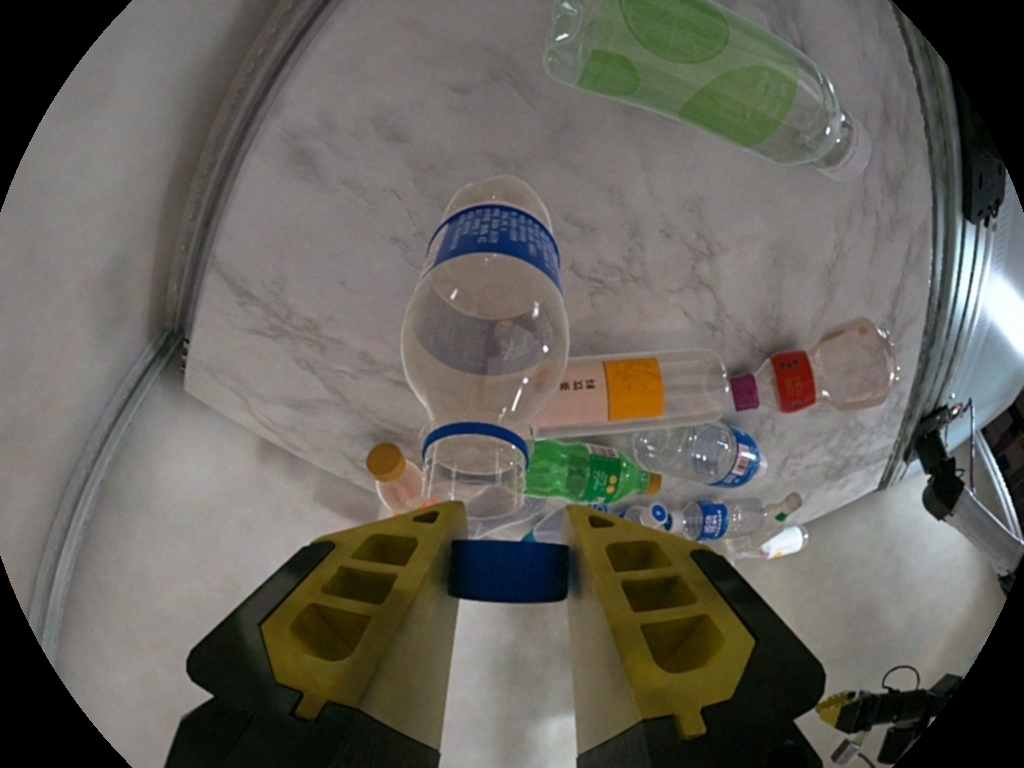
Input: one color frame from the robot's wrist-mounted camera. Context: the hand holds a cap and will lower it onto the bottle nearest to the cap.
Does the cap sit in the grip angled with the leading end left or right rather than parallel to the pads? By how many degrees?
Right, 1°

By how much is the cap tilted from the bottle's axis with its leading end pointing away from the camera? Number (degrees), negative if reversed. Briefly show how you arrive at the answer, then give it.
Leading end at (508, 546)
10 mm back along its center line: (506, 588)
If it were straight, that would be at (506, 588)
The difference has a component of 1.5 px away from the camera
At about 0.76 px/mm, that's 1.5 / 0.76 = 2.0 mm
Its rear end leans asin(2.0 / 10) = 12° that way, so its leading end points toward the camera
Answer: -12

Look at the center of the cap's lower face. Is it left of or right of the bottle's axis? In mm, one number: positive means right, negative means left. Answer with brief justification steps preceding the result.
Leading end at (508, 546), bottle at (472, 502)
Gap along the axis ≈ 11.0 mm
Pushed straight on, it lands at (509, 503)
Its miss has a component of 37.0 px right
Scale that way ≈ 4.12 px/mm
Offset = 37.0 / 4.12 = 9.0 mm
Answer: 9.0

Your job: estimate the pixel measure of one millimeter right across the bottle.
4.1

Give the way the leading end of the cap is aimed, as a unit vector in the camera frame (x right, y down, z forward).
[0.04, -0.87, 0.50]

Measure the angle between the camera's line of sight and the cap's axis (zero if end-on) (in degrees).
85°
